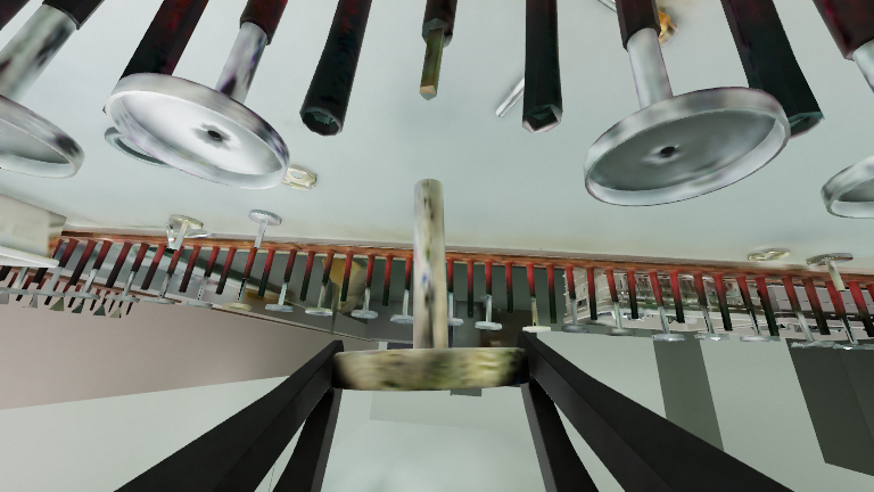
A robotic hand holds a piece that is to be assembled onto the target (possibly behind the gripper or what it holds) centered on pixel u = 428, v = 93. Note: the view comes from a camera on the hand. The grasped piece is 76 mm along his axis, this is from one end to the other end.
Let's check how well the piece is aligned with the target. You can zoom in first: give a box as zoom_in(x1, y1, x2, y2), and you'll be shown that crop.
zoom_in(290, 70, 500, 280)
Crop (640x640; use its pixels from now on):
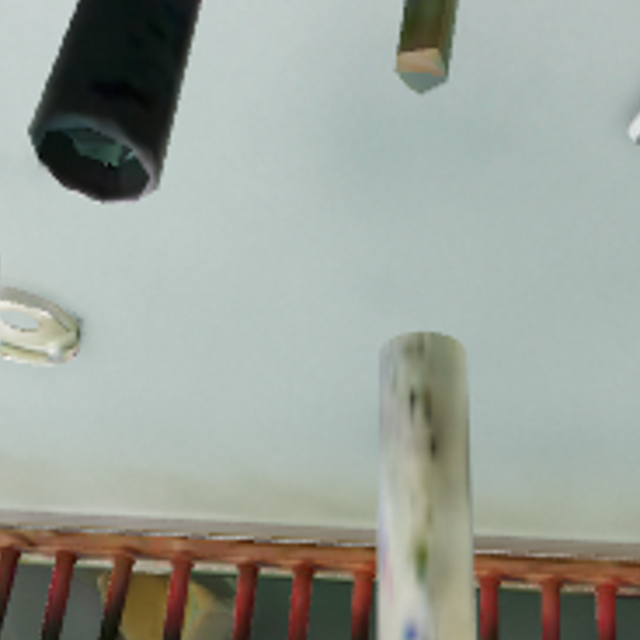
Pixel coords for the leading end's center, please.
(422, 356)
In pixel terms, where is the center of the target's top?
(421, 72)
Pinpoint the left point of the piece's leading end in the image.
(378, 354)
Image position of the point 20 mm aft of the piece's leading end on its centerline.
(424, 485)
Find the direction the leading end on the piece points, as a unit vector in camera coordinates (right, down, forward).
[-0.02, -0.94, 0.35]
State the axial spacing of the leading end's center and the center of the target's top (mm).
46.1
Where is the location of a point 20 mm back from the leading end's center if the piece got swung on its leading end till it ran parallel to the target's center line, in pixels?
(410, 485)
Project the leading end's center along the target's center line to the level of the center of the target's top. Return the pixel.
(445, 103)
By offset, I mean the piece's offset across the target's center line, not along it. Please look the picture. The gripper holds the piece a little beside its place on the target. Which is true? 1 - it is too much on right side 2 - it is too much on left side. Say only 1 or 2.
1
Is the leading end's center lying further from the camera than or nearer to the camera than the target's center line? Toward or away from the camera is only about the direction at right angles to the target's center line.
further
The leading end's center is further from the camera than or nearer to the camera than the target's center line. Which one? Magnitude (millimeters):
5.3 mm further
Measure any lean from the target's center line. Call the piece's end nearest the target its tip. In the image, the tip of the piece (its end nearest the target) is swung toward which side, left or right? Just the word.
left
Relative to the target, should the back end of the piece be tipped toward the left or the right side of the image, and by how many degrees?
Toward the left side, 5.2 degrees
